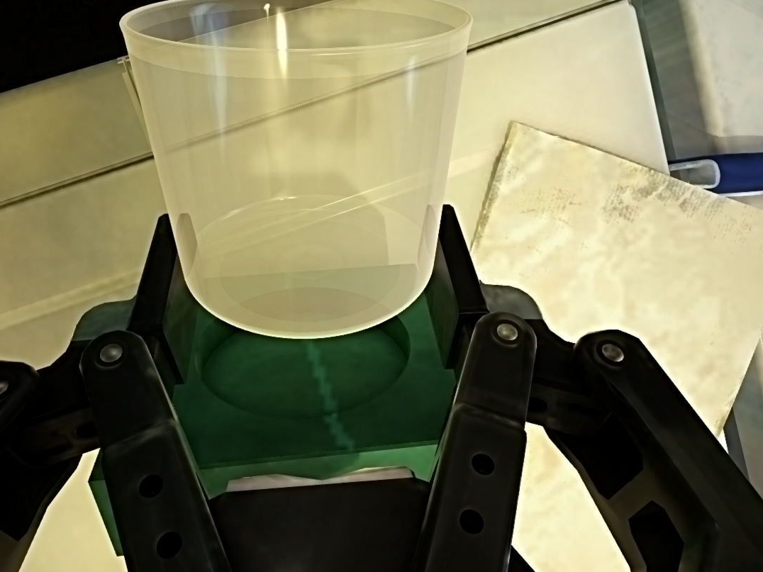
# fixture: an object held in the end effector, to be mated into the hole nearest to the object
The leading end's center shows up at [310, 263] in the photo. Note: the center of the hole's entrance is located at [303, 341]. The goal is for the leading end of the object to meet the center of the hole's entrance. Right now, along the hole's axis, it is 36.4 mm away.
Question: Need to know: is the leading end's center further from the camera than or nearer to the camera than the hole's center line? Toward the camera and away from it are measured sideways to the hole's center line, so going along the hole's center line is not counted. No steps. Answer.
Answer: Nearer

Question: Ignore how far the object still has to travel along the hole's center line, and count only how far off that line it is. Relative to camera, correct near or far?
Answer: Far

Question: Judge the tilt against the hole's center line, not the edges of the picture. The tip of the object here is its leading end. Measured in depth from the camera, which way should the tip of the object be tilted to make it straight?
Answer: Toward the camera

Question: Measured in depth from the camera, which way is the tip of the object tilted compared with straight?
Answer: Away from the camera
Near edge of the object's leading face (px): [316, 343]
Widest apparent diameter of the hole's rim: 216 px
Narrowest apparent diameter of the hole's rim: 130 px
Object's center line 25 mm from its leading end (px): [306, 172]
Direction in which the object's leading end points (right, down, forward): [0.00, 0.81, 0.59]
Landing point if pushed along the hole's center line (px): [316, 374]
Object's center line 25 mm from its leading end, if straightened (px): [305, 168]
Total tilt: 6°
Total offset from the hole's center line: 17 mm
